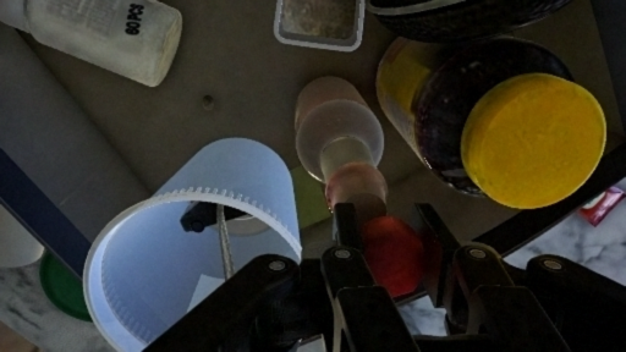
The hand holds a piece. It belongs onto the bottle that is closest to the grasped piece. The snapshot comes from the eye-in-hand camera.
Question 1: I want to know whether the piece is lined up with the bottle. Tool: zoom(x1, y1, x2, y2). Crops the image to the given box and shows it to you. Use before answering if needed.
zoom(310, 160, 460, 310)
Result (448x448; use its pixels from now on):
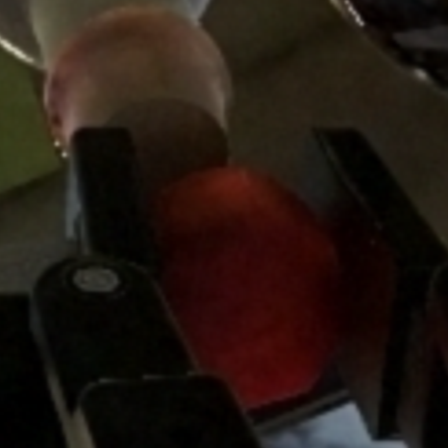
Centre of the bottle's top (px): (160, 162)
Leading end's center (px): (220, 259)
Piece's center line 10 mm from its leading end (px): (236, 298)
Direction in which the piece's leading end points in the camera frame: [-0.03, -0.29, 0.96]
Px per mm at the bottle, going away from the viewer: 6.9

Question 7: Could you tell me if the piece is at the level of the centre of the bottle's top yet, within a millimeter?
No
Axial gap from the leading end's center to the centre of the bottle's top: 10.4 mm
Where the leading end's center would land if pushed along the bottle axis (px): (204, 217)
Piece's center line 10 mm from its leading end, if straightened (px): (236, 304)

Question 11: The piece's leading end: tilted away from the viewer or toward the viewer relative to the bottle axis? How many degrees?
Away, 5°

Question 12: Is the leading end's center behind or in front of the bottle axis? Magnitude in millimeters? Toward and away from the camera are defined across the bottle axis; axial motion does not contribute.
Behind, 9.9 mm

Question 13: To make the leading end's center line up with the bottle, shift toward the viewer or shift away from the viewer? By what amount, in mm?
Toward, 9.9 mm
